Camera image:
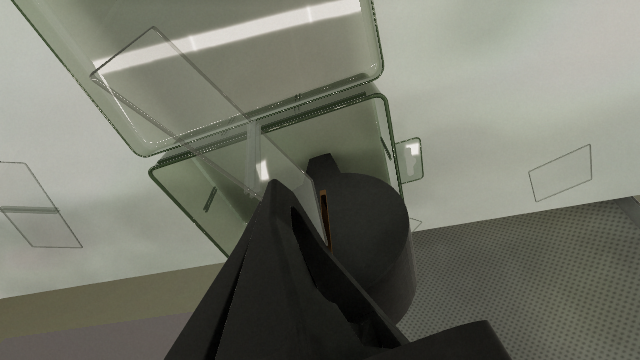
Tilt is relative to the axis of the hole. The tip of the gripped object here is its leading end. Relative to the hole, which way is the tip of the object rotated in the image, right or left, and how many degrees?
Right, 16.9 degrees

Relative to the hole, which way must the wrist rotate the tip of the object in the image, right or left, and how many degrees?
Left, 16.9 degrees

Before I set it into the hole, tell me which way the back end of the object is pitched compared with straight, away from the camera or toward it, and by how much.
Toward the camera by 4.8°

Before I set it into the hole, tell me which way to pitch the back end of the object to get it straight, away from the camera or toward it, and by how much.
Away from the camera by 4.8°

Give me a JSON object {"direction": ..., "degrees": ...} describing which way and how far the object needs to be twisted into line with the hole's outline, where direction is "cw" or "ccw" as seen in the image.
{"direction": "cw", "degrees": 4.4}

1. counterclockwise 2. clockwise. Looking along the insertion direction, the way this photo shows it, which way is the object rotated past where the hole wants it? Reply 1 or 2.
1
